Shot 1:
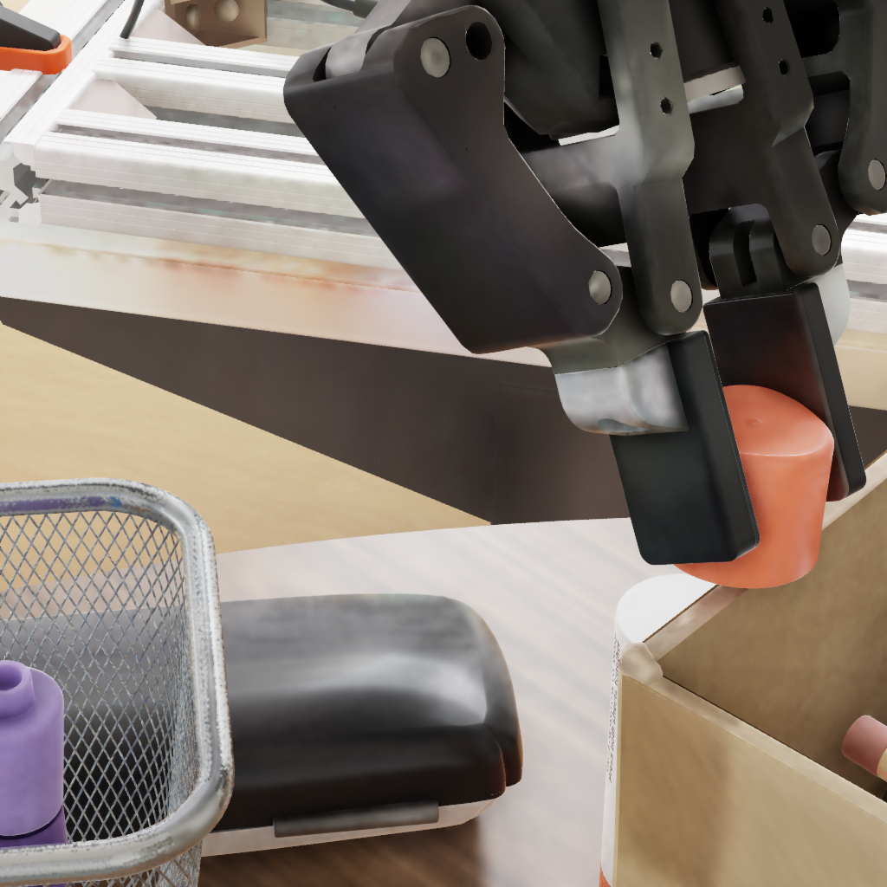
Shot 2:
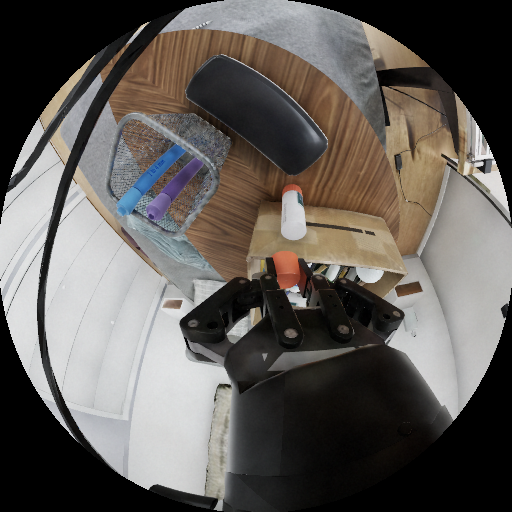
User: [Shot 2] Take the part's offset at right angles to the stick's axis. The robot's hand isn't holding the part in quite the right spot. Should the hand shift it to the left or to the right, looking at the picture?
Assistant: It should shift it to the right.

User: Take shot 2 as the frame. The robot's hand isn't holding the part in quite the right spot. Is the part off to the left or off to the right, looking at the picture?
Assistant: It's off to the left.

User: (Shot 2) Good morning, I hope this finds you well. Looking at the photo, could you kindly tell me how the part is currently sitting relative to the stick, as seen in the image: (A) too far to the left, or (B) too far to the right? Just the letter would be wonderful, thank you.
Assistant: A

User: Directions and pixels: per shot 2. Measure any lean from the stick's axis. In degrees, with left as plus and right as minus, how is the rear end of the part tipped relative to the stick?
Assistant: -6.0°

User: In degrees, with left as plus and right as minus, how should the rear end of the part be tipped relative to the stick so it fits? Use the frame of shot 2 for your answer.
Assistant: +6.0°

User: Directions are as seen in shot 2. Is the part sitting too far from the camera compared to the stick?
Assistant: Yes

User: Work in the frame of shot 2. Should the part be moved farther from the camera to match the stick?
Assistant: No

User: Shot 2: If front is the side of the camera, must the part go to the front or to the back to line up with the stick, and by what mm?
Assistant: To the front, 13.3 mm.
